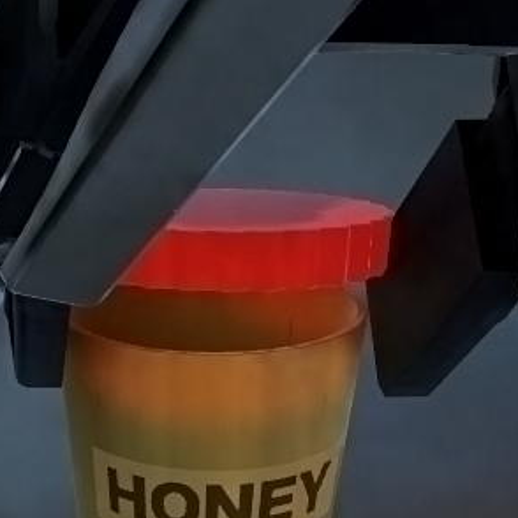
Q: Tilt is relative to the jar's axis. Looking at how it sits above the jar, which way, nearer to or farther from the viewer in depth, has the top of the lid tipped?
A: Away from the viewer
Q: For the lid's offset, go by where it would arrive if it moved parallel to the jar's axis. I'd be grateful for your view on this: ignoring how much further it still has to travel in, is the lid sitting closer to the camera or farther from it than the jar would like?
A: farther
